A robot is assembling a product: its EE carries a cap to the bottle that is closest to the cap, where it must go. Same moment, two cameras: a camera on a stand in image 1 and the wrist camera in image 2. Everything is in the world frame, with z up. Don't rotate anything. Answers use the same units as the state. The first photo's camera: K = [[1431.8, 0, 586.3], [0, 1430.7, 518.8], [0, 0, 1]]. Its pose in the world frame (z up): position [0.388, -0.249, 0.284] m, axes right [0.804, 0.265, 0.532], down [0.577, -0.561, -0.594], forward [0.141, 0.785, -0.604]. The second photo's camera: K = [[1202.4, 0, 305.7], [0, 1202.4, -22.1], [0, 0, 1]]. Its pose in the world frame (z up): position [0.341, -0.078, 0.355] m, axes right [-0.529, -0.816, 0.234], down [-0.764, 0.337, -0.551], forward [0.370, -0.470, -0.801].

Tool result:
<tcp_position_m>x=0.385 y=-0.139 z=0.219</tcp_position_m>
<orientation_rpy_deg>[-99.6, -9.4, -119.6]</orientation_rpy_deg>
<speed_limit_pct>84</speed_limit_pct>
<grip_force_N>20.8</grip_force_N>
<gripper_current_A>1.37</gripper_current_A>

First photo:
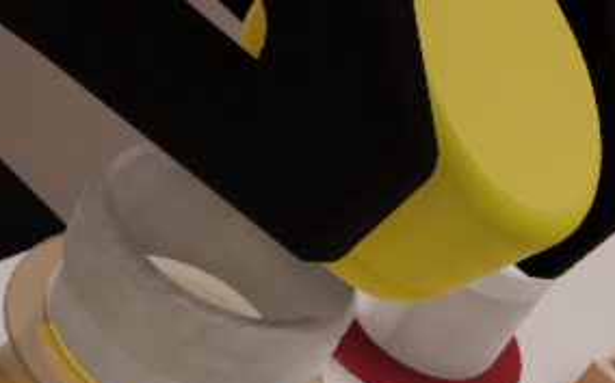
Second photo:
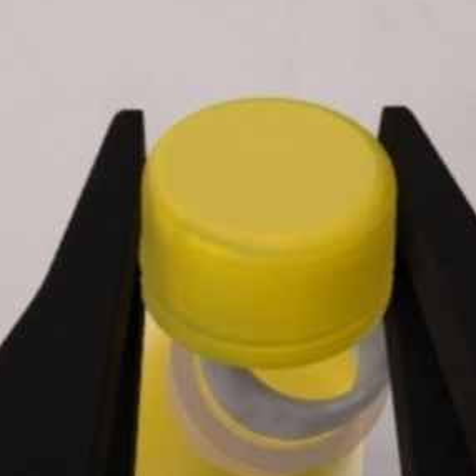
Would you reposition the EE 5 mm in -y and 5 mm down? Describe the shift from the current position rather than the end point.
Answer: x=0.000 y=-0.005 z=-0.005
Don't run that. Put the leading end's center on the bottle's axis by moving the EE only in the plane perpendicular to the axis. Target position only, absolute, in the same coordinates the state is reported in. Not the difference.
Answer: x=0.380 y=-0.146 z=0.219
